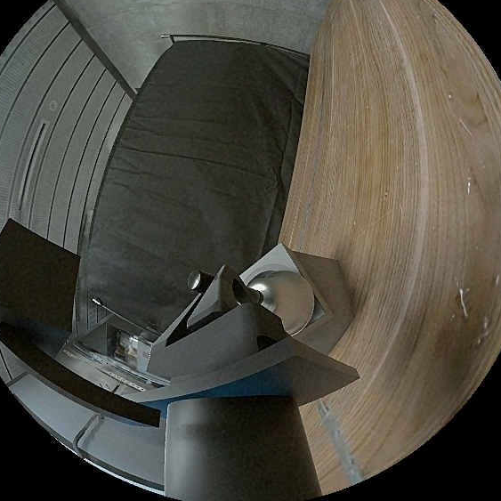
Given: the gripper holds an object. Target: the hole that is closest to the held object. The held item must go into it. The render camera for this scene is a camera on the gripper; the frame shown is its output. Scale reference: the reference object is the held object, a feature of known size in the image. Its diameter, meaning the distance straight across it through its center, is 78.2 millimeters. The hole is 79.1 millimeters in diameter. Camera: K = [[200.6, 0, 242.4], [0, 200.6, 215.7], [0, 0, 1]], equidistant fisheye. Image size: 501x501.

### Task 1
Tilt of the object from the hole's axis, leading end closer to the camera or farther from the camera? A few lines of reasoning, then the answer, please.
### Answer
If it were straight, the object would be seen about 31° from end-on
It's seen about 26° from end-on
Its tail end leans 31 - 26 = 5° closer to the camera, so its leading end points farther from the camera
Answer: Farther
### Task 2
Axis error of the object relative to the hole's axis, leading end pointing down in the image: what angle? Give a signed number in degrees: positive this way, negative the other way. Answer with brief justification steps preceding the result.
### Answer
Leading end at (280, 304)
50 mm back along its center line: (257, 298)
If it were straight, that would be at (254, 295)
The difference has a component of 2.2 px down in the image
At about 1.08 px/mm, that's 2.2 / 1.08 = 2.0 mm
Its tail end leans asin(2.0 / 50) = 2° that way, so its leading end points up in the image
Answer: -2
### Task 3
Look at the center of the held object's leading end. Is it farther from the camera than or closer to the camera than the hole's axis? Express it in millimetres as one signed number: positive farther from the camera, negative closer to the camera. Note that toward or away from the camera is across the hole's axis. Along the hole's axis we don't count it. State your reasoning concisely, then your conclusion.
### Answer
Leading end at (280, 304), hole at (266, 301)
Gap along the axis ≈ 6.4 mm
Pushed straight in, it lands at (283, 304)
Its miss has a component of 17.5 px closer to the camera
Scale that way ≈ 0.72 px/mm
Offset = 17.5 / 0.72 = 24.3 mm
Answer: -24.3
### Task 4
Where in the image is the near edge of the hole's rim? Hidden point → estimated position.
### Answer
(294, 309)
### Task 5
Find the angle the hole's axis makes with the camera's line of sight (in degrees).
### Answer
35 deg
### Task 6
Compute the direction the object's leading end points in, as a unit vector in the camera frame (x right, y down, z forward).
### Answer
[0.57, 0.45, 0.69]
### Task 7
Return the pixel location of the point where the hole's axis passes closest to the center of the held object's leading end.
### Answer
(263, 300)
